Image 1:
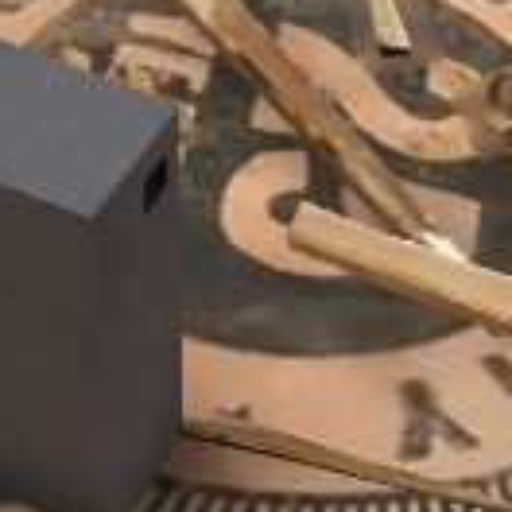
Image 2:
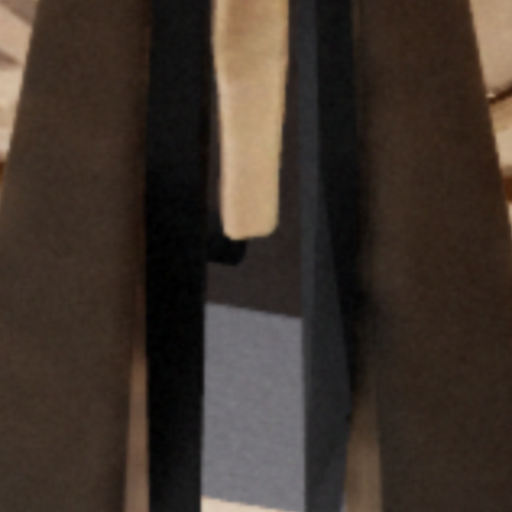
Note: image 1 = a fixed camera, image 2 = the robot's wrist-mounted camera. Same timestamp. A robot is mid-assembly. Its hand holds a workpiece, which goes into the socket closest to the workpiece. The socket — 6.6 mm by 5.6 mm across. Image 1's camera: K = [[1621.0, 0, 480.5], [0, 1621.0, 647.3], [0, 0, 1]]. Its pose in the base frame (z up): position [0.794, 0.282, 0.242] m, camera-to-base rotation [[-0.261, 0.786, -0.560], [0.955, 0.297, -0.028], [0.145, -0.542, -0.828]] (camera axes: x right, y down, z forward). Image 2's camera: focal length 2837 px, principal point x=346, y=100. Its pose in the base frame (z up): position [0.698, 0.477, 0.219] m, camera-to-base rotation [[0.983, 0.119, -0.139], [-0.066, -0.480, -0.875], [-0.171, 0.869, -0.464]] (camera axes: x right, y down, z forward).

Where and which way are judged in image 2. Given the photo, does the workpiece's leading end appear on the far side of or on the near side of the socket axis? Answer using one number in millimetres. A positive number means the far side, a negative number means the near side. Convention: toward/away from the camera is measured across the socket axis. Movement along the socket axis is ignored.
-7.6
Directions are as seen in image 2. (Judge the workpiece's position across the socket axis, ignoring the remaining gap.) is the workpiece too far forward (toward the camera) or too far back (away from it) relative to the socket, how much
too far forward, 7.6 mm
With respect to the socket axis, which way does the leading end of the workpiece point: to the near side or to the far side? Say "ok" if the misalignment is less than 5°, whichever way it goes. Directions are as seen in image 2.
ok
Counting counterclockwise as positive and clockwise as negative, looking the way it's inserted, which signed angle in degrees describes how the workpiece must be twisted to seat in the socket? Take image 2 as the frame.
-20°
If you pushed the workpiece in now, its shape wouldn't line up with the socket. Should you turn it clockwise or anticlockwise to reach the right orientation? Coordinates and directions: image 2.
Turn it clockwise.
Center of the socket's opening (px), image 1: x=155, y=184
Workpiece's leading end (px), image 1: x=296, y=225
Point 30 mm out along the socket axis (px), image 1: x=380, y=269
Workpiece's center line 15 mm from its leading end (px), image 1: x=414, y=269
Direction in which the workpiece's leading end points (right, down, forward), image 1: [-0.92, -0.37, 0.09]
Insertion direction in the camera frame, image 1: [-0.93, -0.37, 0.08]
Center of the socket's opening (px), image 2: x=215, y=237
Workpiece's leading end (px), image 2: x=248, y=215
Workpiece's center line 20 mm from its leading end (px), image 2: x=248, y=118
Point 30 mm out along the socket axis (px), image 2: x=208, y=97
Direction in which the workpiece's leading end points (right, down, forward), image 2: [-0.03, 0.46, 0.89]
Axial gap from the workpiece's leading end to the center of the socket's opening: 20.7 mm
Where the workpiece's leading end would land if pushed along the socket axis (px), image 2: x=249, y=305
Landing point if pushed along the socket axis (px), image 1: x=136, y=165
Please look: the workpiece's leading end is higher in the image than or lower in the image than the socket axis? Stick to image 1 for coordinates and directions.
Higher
